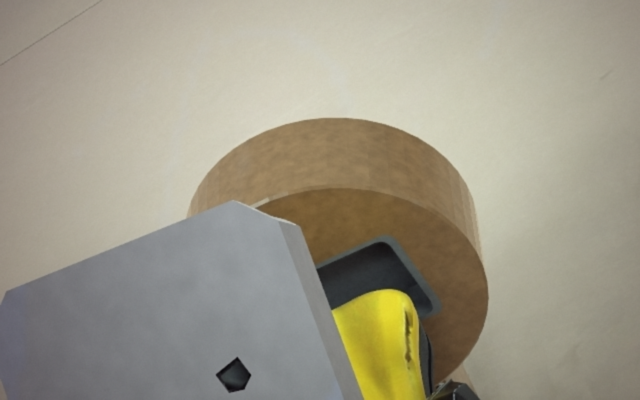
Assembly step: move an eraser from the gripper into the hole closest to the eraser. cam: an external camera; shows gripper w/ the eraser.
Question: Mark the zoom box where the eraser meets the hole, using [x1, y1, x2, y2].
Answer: [140, 40, 500, 400]
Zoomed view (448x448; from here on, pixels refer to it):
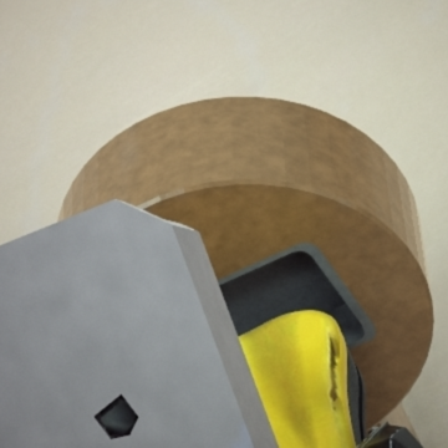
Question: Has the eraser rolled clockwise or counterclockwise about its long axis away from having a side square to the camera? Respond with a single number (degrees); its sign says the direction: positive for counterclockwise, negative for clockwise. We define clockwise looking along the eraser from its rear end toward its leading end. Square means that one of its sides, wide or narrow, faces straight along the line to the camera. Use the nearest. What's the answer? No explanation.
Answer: 7
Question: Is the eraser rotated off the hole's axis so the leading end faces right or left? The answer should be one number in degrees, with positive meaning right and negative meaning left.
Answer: -9
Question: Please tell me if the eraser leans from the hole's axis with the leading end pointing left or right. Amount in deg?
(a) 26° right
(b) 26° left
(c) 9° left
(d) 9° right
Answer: c
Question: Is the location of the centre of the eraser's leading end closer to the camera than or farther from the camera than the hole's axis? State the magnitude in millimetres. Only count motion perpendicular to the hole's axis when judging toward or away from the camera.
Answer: 0 mm
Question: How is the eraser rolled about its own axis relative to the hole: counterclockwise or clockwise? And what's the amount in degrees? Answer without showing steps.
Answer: 13° clockwise
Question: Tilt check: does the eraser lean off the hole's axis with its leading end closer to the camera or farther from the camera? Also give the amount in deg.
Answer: 17° closer
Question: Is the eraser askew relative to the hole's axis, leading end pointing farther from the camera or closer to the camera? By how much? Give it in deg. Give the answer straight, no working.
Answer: 17° closer
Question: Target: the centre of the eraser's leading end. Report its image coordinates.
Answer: x=244, y=354
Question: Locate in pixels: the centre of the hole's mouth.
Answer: x=243, y=333
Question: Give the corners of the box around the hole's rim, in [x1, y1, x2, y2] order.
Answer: [117, 246, 368, 416]
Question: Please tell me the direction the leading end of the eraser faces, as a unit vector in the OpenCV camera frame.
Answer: [-0.20, -0.80, 0.57]
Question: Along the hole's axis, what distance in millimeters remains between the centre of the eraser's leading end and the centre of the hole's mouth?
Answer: 6 mm
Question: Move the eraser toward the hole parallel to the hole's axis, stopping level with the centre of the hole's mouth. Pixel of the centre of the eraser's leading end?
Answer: x=243, y=332
